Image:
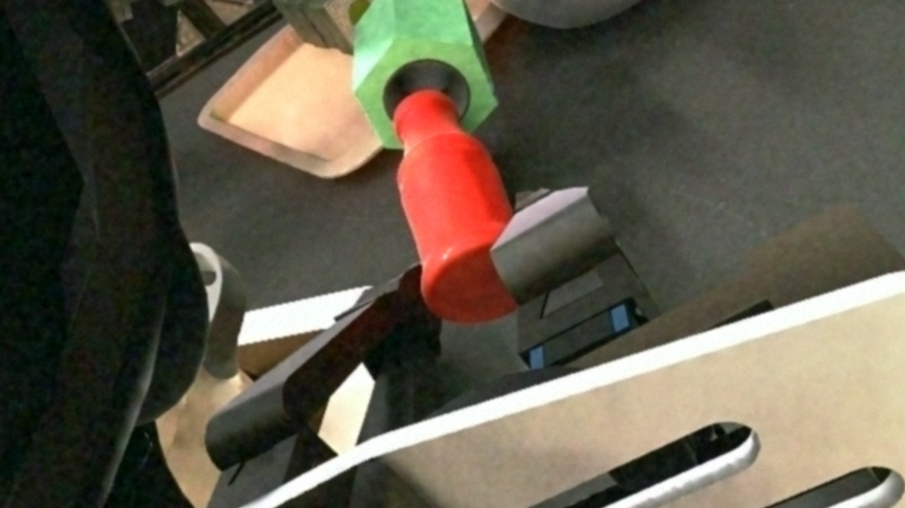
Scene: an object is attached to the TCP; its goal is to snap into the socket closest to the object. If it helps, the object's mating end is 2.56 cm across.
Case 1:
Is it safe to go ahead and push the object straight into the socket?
No. Swing the object's rear end 8 degrees left and 5 degrees towards the camera, pivoting on its leading end. Move the object 1 mm right. Then guide it straight in.
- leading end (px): (424, 115)
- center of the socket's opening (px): (427, 98)
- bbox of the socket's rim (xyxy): [386, 62, 467, 133]
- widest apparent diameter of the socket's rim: 81 px
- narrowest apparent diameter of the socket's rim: 71 px
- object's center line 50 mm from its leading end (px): (460, 218)
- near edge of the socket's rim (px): (422, 62)
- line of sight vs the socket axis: 30 degrees
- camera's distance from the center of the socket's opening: 24.5 cm
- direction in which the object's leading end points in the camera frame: [-0.27, -0.67, 0.69]
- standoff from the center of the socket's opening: 10 mm
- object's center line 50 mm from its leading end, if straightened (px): (435, 211)
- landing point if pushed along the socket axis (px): (423, 100)
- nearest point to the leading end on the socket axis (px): (429, 114)
